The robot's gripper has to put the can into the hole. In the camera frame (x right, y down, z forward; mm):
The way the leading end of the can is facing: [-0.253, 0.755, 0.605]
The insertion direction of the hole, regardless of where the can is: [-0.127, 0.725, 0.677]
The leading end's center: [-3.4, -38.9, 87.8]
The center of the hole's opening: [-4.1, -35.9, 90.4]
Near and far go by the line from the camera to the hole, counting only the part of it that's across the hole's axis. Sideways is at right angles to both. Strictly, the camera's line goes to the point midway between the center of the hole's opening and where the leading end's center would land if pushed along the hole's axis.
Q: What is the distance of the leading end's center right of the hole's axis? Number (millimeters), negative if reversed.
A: +0.2
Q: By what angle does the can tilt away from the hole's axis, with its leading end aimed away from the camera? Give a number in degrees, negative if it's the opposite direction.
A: -4
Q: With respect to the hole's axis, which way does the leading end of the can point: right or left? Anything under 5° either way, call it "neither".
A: Left
